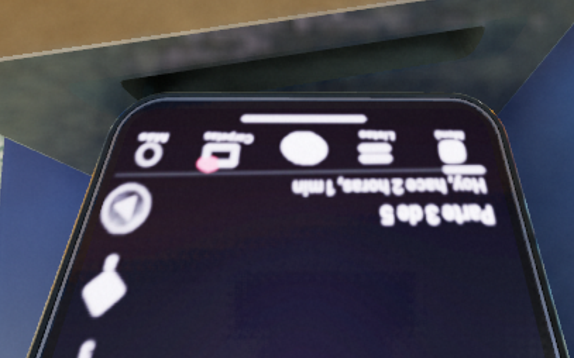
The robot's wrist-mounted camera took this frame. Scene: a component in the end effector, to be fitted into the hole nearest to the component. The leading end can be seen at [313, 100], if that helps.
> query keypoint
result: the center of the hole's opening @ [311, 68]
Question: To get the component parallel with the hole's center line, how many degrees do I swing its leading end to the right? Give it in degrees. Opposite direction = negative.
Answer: -9.3

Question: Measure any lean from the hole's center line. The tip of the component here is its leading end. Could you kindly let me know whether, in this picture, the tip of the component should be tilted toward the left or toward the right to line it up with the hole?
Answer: The tip should be tilted toward the left.

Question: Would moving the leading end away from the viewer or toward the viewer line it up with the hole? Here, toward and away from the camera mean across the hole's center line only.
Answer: toward

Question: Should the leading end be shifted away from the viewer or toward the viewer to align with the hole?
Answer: toward

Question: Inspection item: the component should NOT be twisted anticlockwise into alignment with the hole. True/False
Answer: False

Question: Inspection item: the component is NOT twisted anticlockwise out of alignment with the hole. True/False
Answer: True

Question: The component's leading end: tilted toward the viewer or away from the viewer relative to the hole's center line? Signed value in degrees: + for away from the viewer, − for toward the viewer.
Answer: -0.5

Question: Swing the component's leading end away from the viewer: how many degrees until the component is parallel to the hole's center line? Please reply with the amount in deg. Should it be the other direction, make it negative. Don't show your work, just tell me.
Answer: 0.5

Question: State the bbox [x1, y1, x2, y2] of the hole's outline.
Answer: [115, 25, 488, 108]

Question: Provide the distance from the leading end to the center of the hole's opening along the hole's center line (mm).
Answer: 7.0 mm

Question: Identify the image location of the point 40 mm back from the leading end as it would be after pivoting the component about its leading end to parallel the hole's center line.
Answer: [346, 318]

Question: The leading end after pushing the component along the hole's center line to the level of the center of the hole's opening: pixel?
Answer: [309, 73]

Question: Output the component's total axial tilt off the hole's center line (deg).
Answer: 9.3°
